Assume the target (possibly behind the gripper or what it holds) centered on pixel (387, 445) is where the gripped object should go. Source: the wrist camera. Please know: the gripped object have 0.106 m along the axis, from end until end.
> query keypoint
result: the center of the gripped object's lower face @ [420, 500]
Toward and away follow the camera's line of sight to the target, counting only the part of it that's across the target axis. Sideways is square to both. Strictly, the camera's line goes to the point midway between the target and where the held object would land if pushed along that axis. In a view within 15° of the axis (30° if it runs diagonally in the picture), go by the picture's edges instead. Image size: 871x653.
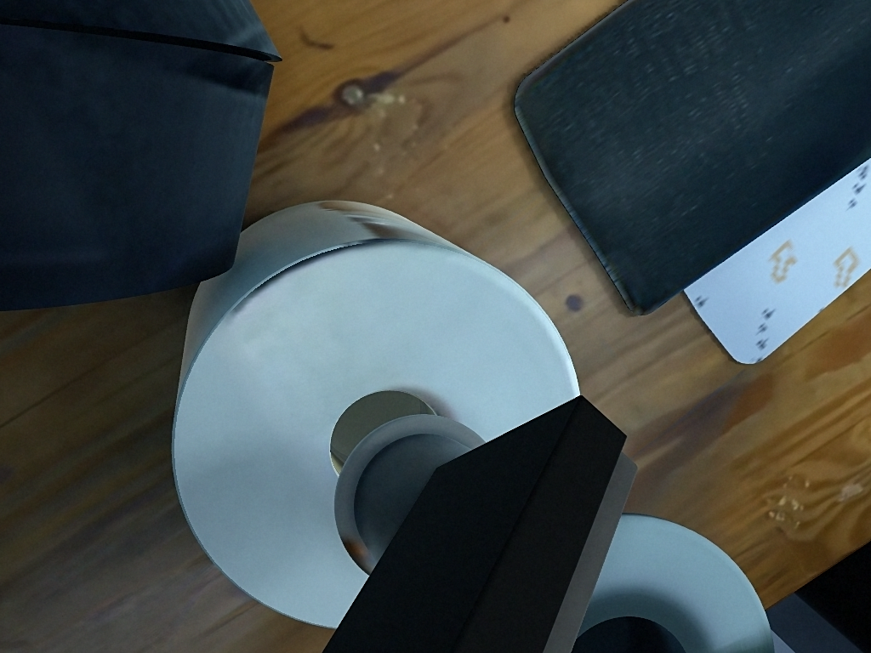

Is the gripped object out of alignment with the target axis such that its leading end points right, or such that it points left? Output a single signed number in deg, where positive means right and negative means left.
-6.1
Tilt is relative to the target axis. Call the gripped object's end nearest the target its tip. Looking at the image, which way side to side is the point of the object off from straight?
Left
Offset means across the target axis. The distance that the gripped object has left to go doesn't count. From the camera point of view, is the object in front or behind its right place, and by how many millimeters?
Behind, 5.7 mm
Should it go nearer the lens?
Yes
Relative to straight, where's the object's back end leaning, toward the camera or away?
It's leaning toward the camera.
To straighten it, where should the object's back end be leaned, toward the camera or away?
It should be leaned away from the camera.
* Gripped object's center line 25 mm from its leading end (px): [447, 525]
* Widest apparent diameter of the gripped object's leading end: 176 px
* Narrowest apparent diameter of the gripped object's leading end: 166 px
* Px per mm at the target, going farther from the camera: 3.6
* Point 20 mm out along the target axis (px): [400, 475]
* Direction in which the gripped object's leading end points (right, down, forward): [-0.23, -0.01, 0.97]
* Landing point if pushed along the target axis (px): [401, 461]
